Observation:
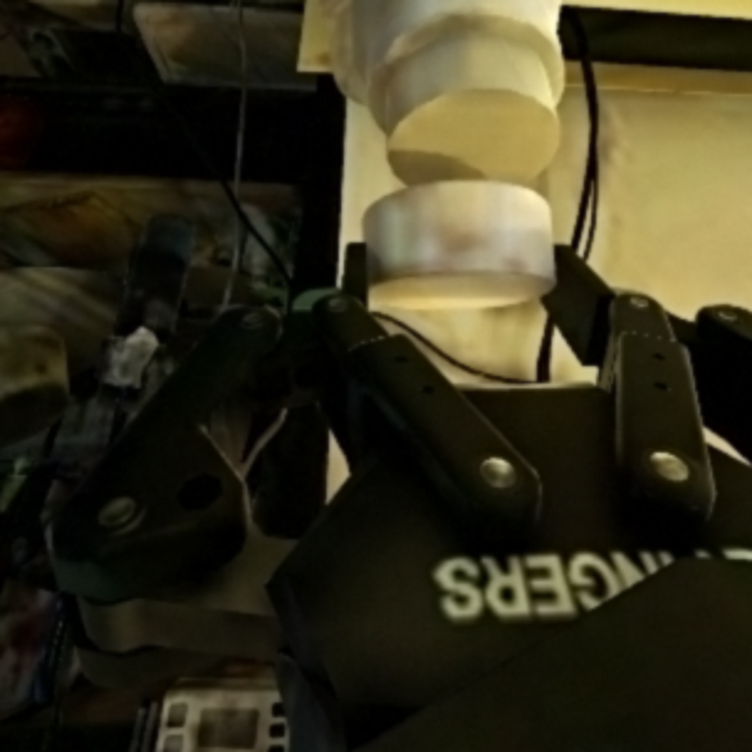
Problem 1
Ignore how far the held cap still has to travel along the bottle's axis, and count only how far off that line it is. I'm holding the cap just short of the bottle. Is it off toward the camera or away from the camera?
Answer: It's off away from the camera.

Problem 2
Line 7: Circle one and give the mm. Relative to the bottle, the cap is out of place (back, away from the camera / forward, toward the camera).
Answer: Back, away from the camera, 15 mm

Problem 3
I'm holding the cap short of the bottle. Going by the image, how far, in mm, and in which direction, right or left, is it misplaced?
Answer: 8 mm, left

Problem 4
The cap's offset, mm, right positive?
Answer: -8 mm

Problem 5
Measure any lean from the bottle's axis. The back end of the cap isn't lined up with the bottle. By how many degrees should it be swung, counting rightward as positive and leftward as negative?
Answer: +3°

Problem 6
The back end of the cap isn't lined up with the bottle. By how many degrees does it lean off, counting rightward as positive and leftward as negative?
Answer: -3°

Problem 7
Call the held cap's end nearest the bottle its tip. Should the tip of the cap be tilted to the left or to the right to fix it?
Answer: The tip should be tilted to the left.

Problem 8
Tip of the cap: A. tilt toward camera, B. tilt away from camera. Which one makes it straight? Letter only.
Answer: B

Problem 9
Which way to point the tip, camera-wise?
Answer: Away from the camera.

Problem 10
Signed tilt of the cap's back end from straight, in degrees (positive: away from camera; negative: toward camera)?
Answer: +12°
